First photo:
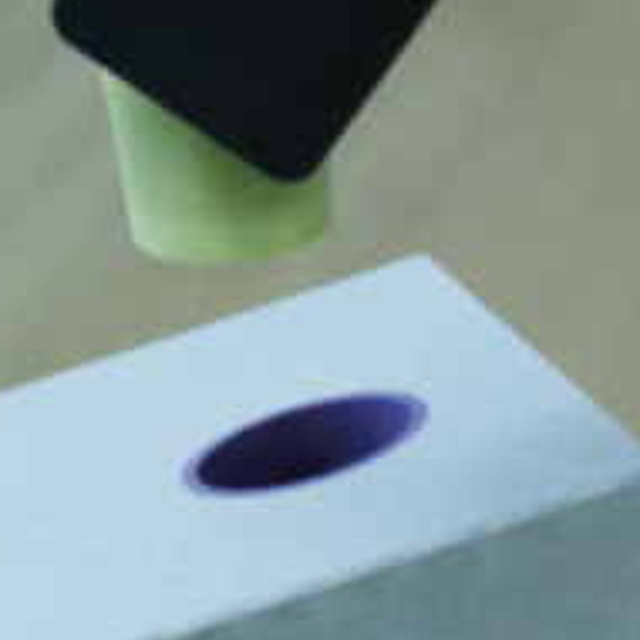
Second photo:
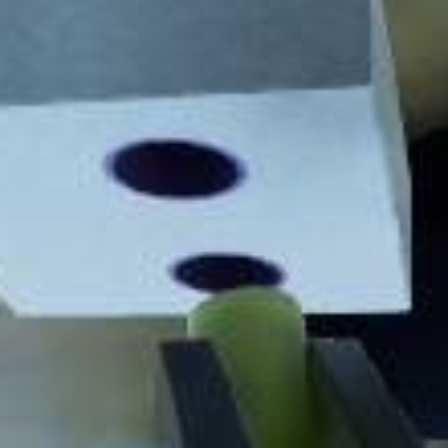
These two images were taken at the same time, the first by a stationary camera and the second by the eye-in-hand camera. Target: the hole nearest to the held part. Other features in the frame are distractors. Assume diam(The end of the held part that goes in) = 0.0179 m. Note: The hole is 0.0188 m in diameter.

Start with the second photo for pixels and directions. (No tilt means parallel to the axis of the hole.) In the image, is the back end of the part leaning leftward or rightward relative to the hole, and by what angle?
Rightward, 7°
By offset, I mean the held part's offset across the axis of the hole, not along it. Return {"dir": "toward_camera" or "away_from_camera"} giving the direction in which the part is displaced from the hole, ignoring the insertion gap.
{"dir": "toward_camera"}
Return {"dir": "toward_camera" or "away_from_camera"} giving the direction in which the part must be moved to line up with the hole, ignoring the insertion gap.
{"dir": "away_from_camera"}
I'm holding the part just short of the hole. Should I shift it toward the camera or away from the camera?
I should shift it away from the camera.
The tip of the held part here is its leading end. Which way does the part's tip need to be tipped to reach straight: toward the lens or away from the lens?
Toward the lens, by 10°.
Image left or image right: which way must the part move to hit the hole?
Image left
